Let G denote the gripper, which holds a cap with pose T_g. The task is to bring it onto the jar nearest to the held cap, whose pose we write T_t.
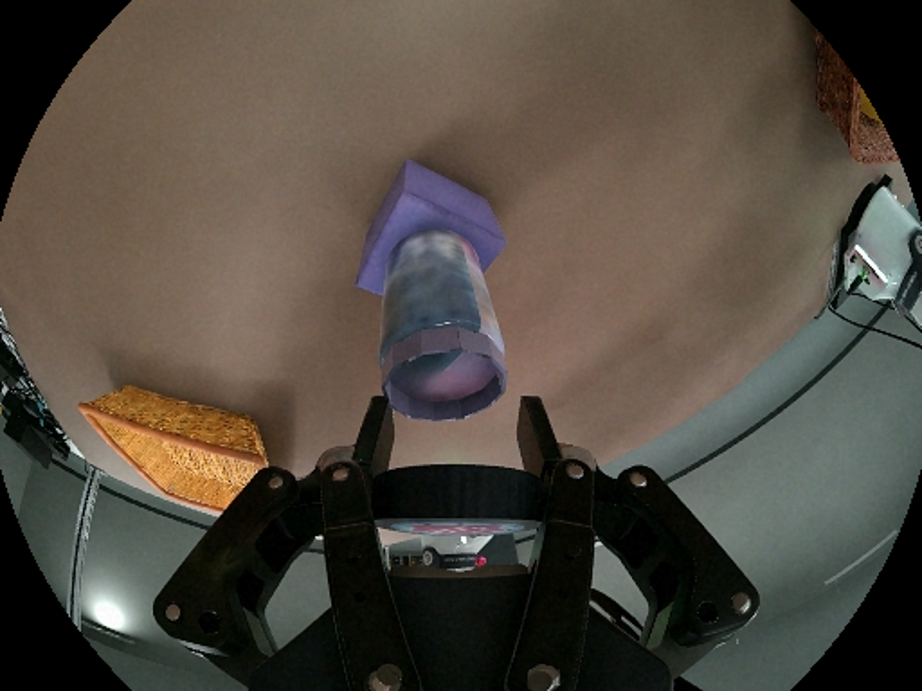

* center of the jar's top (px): (445, 390)
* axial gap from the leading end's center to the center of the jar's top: 35 mm
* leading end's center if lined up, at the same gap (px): (457, 485)
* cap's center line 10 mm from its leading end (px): (457, 518)
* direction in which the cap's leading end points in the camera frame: [0.00, -0.79, 0.61]
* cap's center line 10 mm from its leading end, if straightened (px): (461, 518)
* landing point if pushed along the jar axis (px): (446, 394)
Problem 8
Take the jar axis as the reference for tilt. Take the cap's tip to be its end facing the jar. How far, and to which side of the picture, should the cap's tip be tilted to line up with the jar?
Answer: 7.3° to the left
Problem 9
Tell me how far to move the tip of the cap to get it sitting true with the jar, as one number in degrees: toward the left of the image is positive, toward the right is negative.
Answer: 7.3°
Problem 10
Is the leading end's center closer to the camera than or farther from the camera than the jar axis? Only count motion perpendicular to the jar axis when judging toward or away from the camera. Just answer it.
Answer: farther
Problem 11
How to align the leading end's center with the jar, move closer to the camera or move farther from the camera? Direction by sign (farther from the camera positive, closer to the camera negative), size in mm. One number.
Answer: -3
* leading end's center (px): (457, 487)
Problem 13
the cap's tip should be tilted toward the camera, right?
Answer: no
